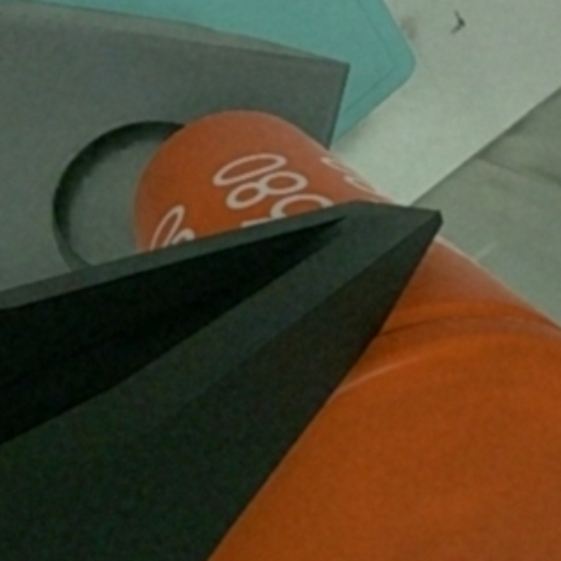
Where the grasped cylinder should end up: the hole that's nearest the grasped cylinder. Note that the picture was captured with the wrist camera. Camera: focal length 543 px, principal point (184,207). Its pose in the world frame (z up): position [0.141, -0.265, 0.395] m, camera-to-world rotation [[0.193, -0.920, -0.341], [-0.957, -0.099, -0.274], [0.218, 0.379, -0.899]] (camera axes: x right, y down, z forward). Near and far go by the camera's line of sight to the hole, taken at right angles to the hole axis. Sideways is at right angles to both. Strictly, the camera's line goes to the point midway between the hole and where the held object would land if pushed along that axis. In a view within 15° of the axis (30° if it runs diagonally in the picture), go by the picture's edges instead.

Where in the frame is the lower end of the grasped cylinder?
(233,209)
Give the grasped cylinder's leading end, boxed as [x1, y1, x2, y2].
[133, 110, 329, 295]
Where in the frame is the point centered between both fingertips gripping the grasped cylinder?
(424,358)
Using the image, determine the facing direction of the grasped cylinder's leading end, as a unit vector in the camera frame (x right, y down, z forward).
[-0.16, -0.39, 0.91]
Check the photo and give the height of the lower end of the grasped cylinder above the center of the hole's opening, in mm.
18.2
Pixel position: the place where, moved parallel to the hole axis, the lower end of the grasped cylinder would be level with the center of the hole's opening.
(212,182)
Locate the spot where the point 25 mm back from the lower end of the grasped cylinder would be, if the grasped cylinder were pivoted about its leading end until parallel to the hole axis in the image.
(273,260)
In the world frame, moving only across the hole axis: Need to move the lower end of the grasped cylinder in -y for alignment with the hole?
No
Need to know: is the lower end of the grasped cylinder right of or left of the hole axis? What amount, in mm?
17.9 mm right
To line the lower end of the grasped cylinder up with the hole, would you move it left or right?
Left
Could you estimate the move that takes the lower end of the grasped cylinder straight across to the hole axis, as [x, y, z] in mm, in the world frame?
[-11.4, 13.8, 0.0]
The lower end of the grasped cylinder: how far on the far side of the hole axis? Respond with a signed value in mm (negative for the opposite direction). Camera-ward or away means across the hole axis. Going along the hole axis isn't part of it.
-0.1
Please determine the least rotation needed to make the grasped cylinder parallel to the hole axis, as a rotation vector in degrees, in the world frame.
[3, 1, 0]
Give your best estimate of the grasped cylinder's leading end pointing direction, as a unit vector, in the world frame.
[0.02, -0.06, -1.00]
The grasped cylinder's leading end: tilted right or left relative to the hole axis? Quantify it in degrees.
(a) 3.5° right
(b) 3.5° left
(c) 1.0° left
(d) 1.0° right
a
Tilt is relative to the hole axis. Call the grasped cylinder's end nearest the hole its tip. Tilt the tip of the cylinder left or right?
Left
